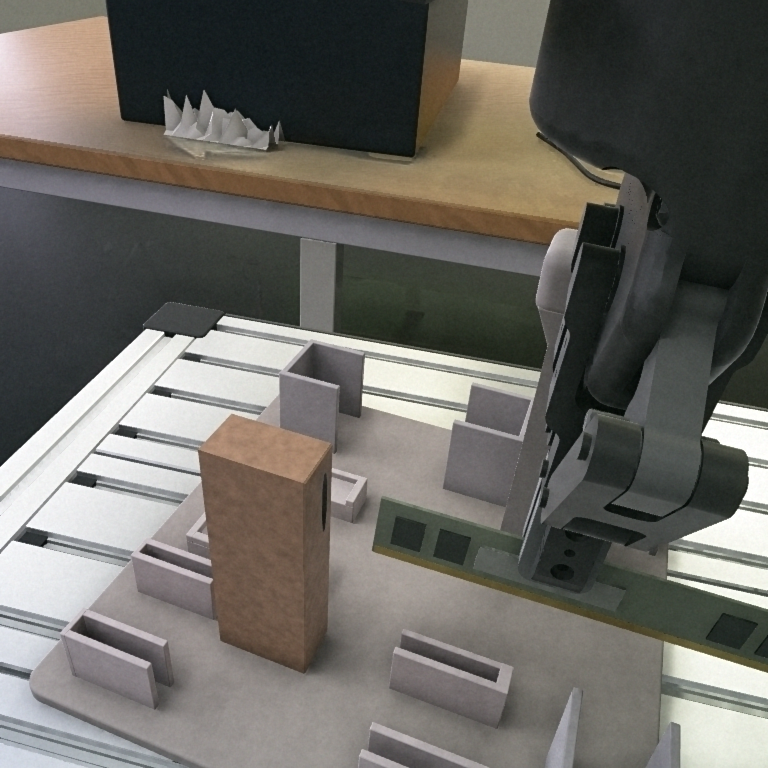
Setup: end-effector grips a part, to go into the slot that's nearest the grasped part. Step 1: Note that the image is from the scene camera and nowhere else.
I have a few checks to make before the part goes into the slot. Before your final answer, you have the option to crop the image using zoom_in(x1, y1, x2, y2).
zoom_in(210, 300, 650, 740)
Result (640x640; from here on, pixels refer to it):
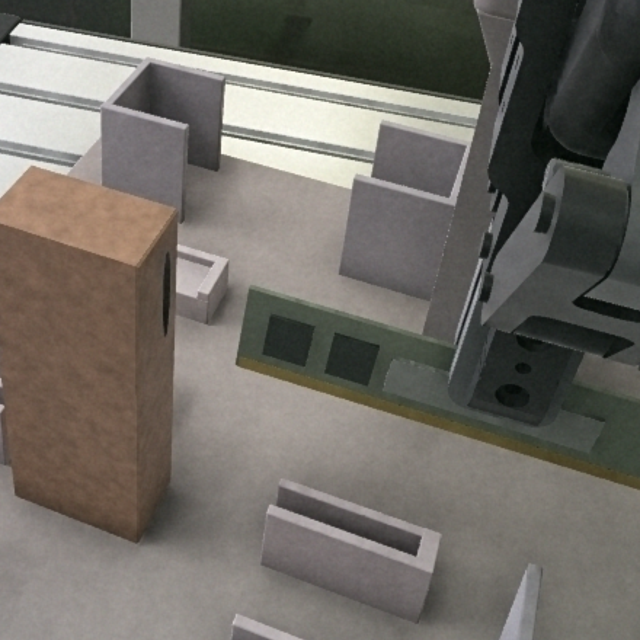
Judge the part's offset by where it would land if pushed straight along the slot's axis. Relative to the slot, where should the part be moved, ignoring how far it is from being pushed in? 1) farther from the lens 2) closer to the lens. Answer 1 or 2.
2
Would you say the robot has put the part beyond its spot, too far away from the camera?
Yes
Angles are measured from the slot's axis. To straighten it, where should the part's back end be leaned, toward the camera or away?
It should be leaned toward the camera.
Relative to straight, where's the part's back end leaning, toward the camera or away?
It's leaning away from the camera.
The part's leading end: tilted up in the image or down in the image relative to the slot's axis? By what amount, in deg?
down, 1°
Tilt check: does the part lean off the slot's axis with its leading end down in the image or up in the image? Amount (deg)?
down, 1°
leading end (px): [242, 326]
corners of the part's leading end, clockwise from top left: [250, 284], [236, 361], [234, 365], [248, 288]
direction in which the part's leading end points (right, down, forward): [-0.96, -0.26, 0.14]
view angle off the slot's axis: 73°
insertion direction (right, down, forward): [-0.93, -0.25, 0.25]
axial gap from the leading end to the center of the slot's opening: 17.8 mm
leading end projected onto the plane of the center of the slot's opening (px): [168, 302]
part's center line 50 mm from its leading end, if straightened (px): [465, 398]
